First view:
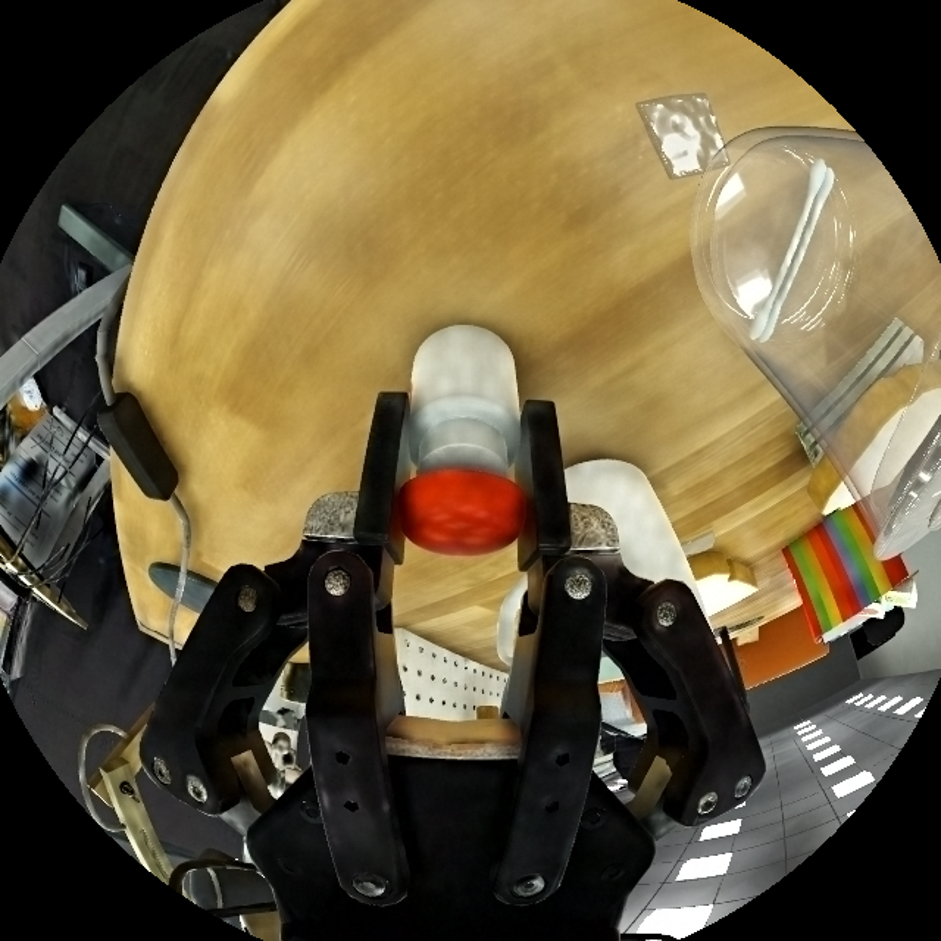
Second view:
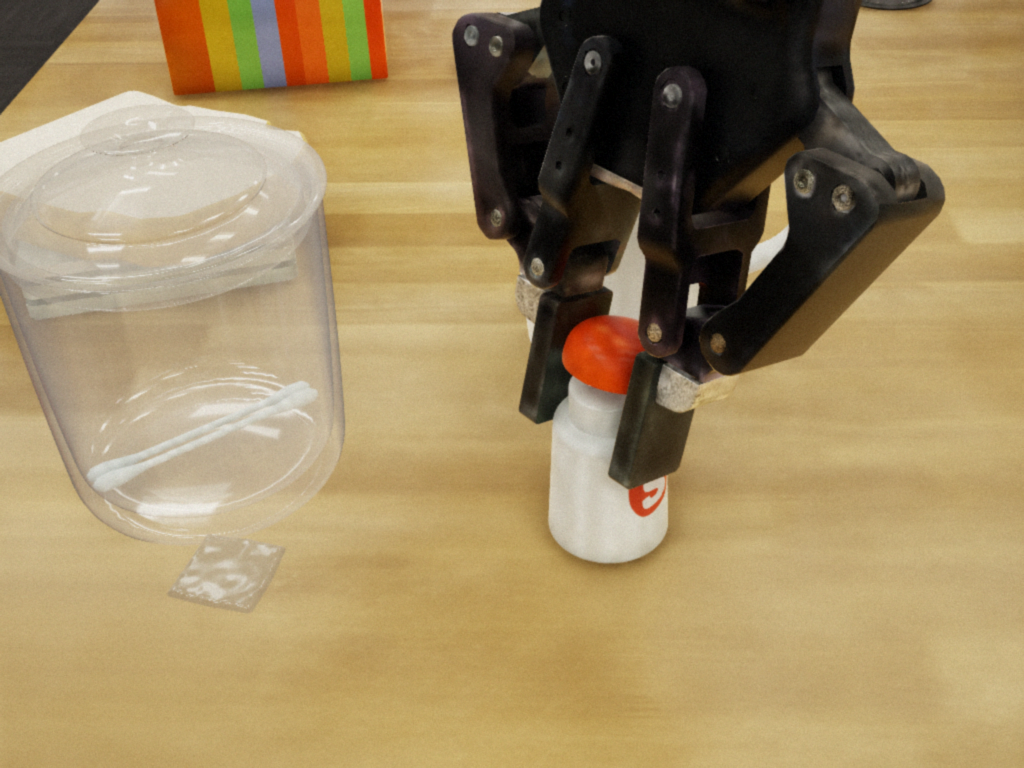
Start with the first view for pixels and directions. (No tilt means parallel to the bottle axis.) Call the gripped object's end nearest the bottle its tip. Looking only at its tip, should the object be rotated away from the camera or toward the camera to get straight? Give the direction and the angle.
Away from the camera, 14°
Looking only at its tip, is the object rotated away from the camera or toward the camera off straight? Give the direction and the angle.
Toward the camera, 14°
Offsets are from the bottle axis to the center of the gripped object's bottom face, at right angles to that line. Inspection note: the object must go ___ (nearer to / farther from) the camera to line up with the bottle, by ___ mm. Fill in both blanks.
Nearer to, 2.4 mm
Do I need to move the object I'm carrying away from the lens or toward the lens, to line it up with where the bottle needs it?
I need to move it toward the lens.
